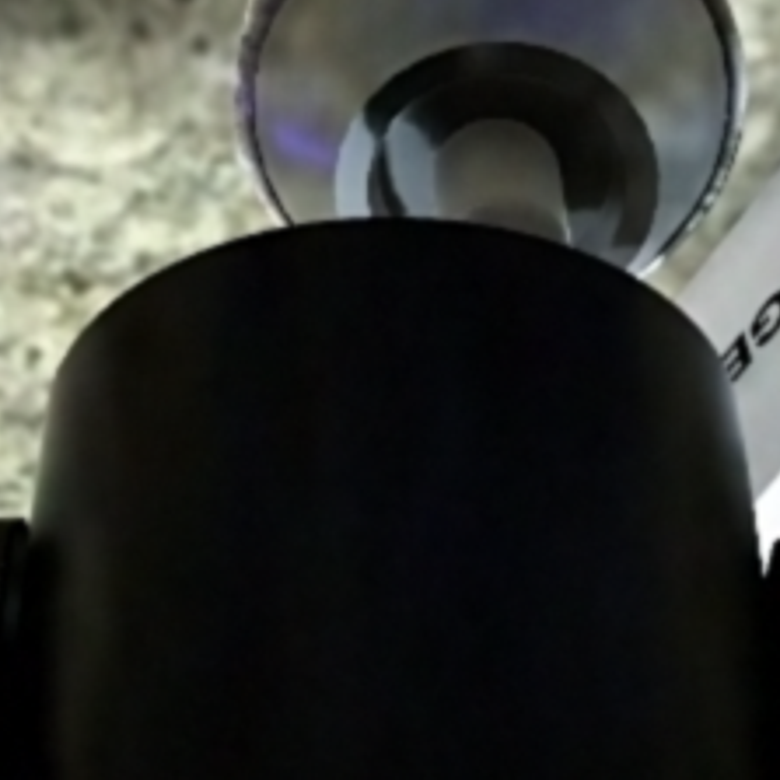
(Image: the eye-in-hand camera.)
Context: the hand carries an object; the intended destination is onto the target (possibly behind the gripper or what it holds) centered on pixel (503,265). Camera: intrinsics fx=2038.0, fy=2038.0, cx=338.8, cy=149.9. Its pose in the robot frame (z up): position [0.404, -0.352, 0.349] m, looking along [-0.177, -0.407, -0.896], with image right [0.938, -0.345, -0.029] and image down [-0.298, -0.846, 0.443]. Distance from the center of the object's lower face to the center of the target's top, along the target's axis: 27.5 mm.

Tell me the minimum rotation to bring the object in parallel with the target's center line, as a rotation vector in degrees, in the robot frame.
[-18, 6, 0]
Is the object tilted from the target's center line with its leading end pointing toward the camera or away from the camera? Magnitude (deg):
Toward, 19°
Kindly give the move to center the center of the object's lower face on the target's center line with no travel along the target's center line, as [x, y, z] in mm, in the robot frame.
[8.9, -3.2, 0.0]
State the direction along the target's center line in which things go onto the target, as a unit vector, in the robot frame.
[0.00, 0.00, -1.00]
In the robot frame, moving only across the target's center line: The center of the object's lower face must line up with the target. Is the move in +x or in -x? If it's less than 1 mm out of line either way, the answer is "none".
+x
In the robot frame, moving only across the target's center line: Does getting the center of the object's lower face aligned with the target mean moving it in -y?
Yes
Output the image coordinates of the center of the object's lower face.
(391, 446)
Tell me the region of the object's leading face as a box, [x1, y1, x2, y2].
[47, 212, 738, 630]
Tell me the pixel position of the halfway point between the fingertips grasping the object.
(391, 582)
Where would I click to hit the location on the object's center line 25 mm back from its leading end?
(391, 756)
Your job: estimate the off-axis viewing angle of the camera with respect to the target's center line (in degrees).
30°
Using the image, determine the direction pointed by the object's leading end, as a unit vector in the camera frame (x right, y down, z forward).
[0.02, -0.71, 0.70]
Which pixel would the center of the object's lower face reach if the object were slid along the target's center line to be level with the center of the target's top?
(393, 264)
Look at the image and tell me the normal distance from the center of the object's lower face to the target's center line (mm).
9.5 mm
